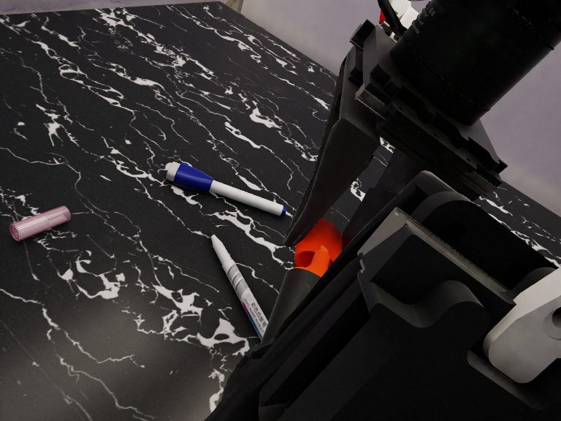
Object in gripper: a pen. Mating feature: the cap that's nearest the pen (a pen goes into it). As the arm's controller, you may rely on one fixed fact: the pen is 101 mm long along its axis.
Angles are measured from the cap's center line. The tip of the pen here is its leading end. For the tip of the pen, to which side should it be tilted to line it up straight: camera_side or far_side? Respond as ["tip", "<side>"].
["tip", "far_side"]
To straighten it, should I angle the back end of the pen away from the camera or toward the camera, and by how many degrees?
Toward the camera, 4 degrees
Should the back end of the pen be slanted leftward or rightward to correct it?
It should be slanted rightward.
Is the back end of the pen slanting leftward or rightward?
It slants leftward.
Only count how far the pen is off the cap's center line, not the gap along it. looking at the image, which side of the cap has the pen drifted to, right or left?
right
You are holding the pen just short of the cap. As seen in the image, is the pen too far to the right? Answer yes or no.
Yes
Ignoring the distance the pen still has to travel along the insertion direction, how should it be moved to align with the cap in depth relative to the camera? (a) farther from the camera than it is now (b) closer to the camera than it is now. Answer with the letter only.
a
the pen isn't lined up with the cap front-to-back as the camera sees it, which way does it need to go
back, away from the camera
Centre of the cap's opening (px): (318, 266)
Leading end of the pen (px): (324, 247)
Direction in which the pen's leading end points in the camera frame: [0.27, -0.60, 0.75]
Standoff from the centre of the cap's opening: 3 mm
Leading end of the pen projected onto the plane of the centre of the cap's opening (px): (325, 243)
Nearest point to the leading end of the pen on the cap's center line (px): (317, 270)
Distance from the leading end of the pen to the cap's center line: 16 mm
